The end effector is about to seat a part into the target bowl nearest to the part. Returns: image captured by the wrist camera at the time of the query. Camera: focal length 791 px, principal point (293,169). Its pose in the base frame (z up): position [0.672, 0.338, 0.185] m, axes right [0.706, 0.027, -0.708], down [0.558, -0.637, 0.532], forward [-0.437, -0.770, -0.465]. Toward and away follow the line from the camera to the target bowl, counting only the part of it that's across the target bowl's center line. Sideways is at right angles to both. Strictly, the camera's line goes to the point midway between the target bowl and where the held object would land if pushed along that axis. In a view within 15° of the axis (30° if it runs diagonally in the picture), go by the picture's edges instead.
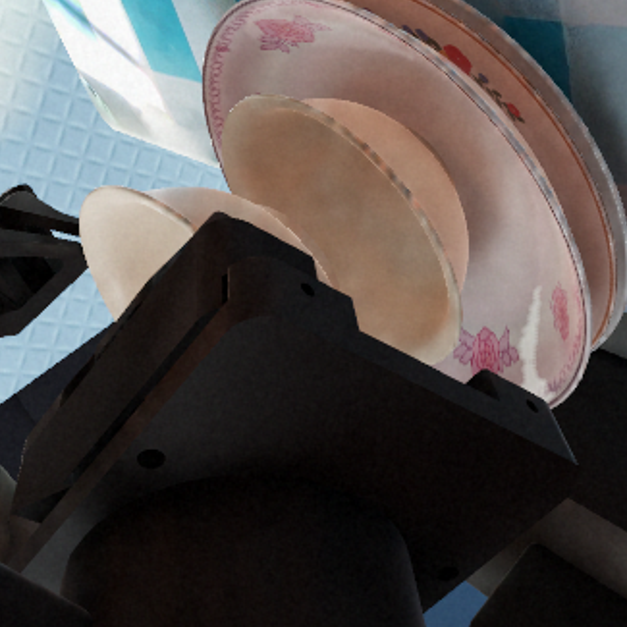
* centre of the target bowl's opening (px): (328,235)
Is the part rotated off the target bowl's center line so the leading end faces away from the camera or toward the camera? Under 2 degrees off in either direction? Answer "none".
away
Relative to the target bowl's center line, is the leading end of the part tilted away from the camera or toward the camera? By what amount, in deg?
5 degrees away
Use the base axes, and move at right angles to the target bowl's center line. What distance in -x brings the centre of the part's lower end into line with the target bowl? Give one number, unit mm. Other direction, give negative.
-2
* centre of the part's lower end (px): (286,263)
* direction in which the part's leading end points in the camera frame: [0.67, -0.51, 0.54]
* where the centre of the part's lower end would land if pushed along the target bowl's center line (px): (325,232)
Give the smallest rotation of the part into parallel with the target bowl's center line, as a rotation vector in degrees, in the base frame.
[4, -3, 0]
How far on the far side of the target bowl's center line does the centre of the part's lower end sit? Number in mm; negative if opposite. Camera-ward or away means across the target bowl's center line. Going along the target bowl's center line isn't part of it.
0
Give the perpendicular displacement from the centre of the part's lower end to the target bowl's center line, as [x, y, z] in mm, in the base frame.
[1.6, -0.5, 0.0]
